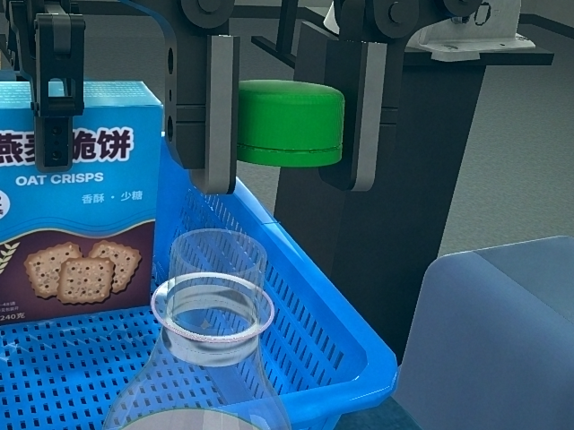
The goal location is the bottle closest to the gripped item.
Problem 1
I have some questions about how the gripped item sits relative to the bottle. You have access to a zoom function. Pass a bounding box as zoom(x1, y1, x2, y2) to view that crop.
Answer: zoom(140, 30, 460, 350)
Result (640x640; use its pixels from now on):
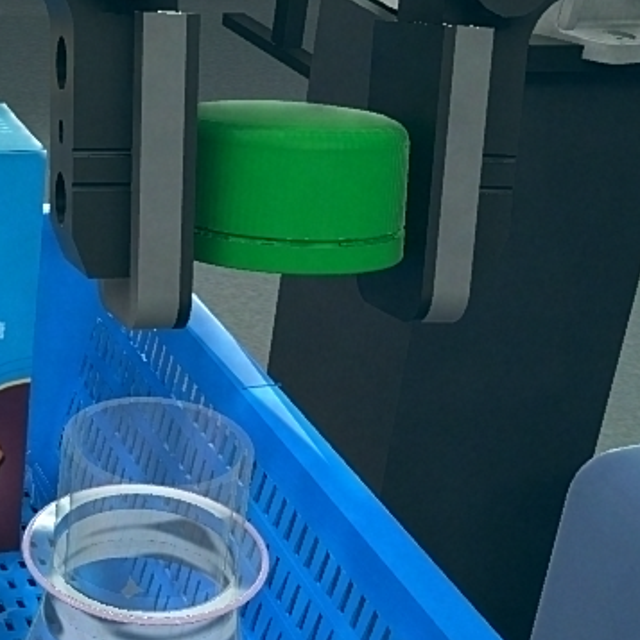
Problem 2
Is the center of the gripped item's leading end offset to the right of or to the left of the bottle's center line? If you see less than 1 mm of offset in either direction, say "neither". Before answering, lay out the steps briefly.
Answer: Bottom at (282, 248), bottle at (159, 442)
Gap along the axis ≈ 25.8 mm
Pushed straight on, it lands at (257, 425)
Its miss has a component of 95.0 px to the right
Scale that way ≈ 7.57 px/mm
Offset = 95.0 / 7.57 = 12.5 mm
So: Right
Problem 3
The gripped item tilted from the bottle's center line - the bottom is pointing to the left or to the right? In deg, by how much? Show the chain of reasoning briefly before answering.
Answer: Bottom at (282, 248)
10 mm back along its center line: (287, 170)
If it were straight, that would be at (293, 174)
The difference has a component of 5.6 px to the left
At about 8.0 px/mm, that's 5.6 / 8.0 = 0.7 mm
Its top leans asin(0.7 / 10) = 4° that way, so its bottom points to the right
So: 4 degrees right
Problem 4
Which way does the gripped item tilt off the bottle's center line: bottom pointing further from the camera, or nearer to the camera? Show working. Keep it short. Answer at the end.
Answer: Bottom at (282, 248)
10 mm back along its center line: (287, 170)
If it were straight, that would be at (293, 174)
The difference has a component of 4.7 px further from the camera
At about 2.61 px/mm, that's 4.7 / 2.61 = 1.8 mm
Its top leans asin(1.8 / 10) = 10° that way, so its bottom points nearer to the camera
So: Nearer
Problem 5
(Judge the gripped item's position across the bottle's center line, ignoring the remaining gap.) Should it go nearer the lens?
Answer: Yes
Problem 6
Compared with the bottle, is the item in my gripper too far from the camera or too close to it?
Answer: It's too far from the camera.
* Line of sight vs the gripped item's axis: 79 degrees
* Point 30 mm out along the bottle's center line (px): (183, 228)
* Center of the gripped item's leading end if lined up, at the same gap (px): (179, 259)
